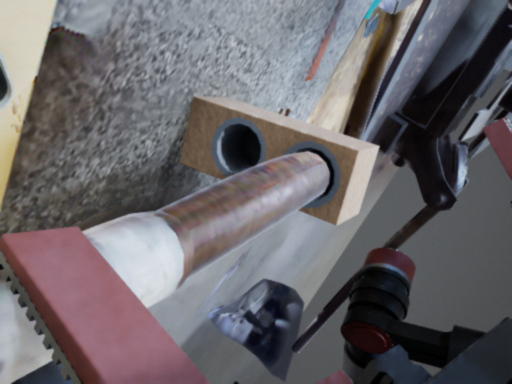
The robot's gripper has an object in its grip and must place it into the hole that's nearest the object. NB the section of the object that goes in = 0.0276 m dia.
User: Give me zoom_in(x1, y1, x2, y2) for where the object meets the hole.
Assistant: zoom_in(190, 70, 370, 250)
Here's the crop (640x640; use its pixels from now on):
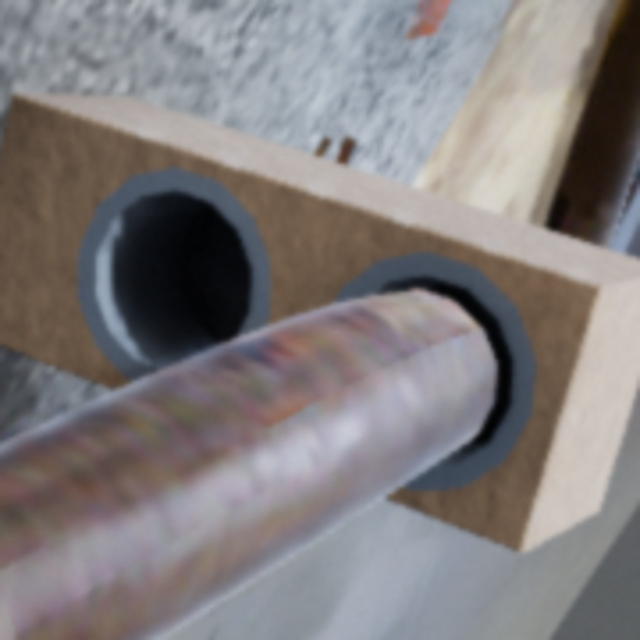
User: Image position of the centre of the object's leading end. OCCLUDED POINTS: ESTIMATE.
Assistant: (417, 373)
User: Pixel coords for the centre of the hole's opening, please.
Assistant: (422, 373)
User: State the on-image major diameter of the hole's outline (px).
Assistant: 192 px
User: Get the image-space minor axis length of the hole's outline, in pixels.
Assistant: 175 px
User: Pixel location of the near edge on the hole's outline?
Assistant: (510, 348)
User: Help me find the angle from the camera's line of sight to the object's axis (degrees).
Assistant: 24°
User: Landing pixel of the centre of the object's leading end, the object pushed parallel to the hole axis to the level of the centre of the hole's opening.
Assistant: (422, 372)
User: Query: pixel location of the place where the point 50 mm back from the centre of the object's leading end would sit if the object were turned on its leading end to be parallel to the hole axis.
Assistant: (261, 417)
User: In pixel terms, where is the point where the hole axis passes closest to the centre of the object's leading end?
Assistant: (416, 374)
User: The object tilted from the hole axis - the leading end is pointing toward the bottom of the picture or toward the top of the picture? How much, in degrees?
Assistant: up, 4°
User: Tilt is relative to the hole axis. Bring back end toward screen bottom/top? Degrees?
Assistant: Toward screen top, 4°
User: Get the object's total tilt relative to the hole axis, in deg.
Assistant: 4°
